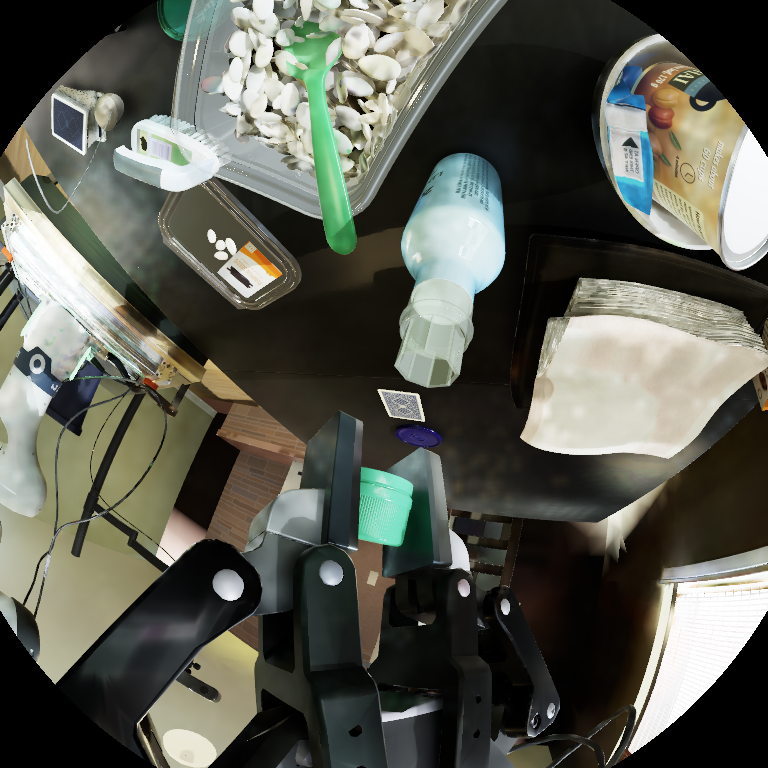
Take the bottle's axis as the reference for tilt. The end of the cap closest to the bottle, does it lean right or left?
It leans left.
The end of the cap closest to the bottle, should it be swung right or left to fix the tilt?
It should be swung right.
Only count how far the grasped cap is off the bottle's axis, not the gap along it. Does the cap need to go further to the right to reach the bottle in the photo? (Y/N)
Y
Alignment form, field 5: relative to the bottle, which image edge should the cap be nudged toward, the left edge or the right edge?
Right edge
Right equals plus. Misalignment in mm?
-7.2 mm
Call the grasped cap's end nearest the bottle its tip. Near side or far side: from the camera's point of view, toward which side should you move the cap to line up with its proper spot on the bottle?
Near side
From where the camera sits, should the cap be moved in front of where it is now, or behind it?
in front
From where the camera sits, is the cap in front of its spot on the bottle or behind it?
behind
